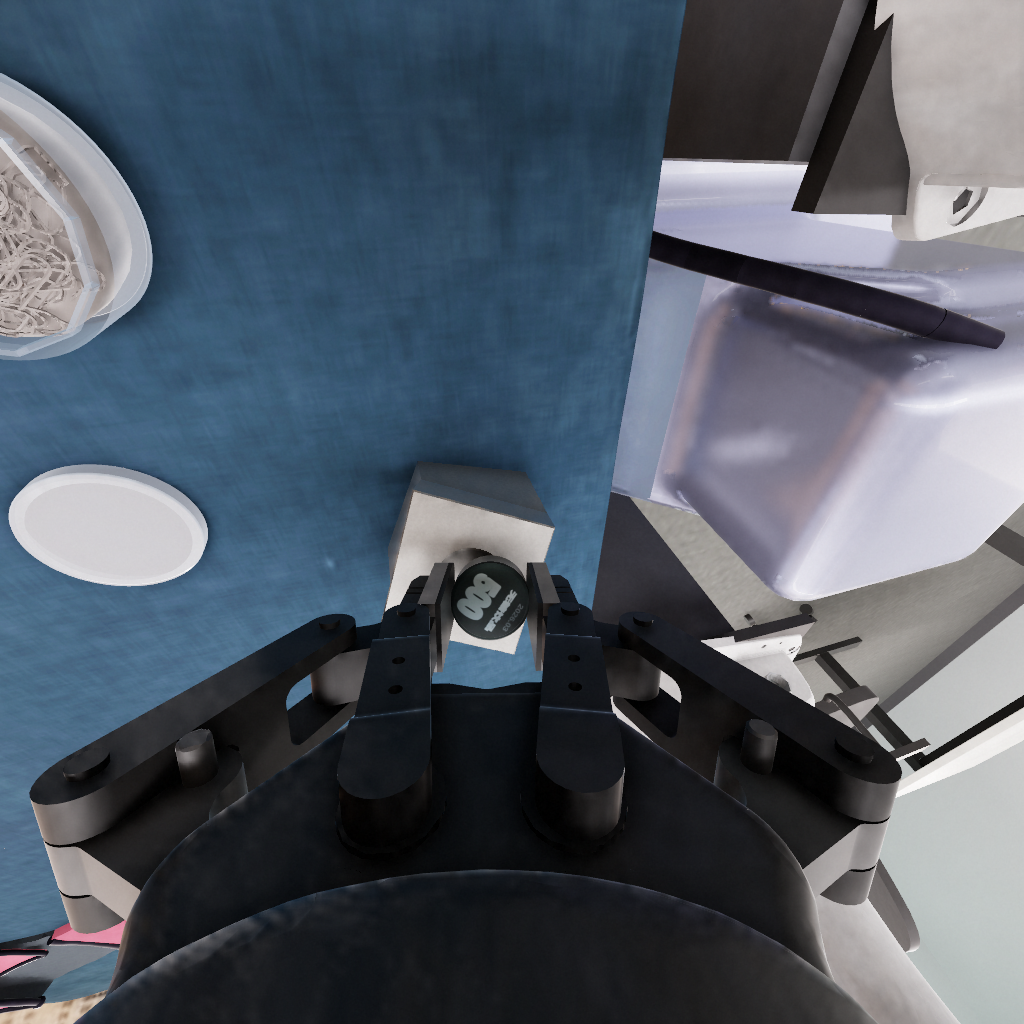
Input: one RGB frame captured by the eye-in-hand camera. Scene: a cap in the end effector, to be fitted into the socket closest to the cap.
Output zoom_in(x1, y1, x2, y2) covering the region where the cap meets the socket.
zoom_in(390, 470, 580, 660)
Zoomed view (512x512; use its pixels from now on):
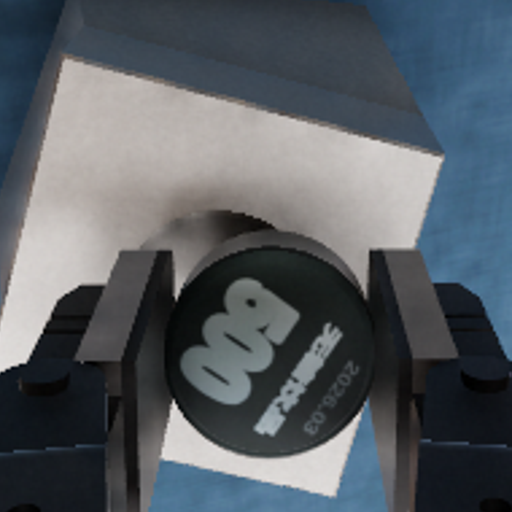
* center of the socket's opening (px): (218, 302)
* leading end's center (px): (271, 327)
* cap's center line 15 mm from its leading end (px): (270, 354)
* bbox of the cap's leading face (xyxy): [172, 229, 369, 424]
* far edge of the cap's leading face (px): (269, 424)
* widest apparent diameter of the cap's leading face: 197 px
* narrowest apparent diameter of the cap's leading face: 193 px
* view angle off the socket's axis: 24°
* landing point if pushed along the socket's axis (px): (270, 300)
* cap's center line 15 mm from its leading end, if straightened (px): (273, 376)
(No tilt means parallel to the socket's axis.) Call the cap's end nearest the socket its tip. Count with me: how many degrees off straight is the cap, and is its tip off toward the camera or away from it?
11 degrees, away from the camera.
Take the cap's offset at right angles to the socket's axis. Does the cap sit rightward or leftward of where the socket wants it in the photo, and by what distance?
Rightward, 7.8 mm
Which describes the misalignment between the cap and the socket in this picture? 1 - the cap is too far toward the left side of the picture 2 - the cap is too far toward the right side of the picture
2
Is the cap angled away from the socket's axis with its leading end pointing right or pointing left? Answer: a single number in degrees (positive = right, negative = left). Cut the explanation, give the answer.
2
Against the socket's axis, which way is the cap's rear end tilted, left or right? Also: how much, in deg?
left, 2°
